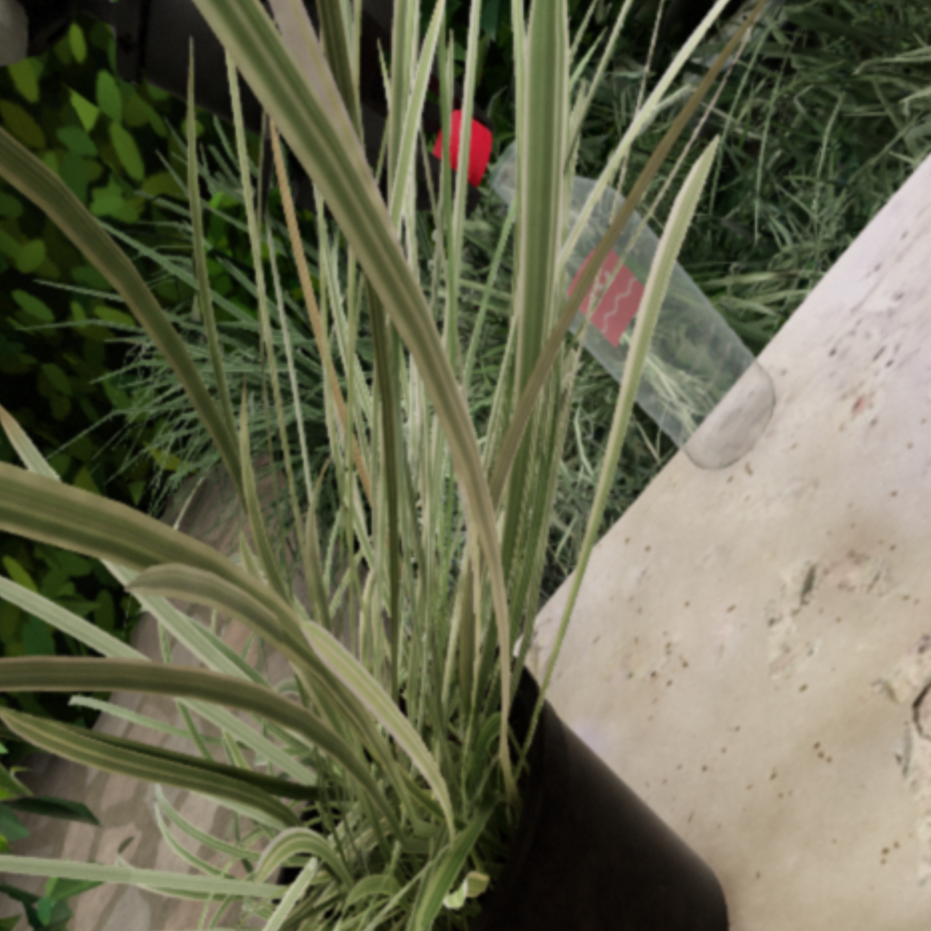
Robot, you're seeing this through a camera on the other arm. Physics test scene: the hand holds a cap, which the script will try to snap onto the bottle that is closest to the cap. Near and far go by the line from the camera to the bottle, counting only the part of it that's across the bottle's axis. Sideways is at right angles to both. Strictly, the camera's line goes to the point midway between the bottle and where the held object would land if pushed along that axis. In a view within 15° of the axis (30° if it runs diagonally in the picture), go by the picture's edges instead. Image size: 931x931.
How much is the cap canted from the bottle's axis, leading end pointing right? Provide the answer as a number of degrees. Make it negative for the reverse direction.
13
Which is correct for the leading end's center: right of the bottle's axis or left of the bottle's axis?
left
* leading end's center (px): [475, 166]
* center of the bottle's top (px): [506, 162]
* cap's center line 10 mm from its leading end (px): [457, 154]
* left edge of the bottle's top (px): [490, 186]
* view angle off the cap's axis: 73°
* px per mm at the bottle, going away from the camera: 0.7
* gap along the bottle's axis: 10.0 mm
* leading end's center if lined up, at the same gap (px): [491, 145]
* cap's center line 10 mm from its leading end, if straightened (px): [460, 149]
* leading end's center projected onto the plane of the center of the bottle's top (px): [490, 183]
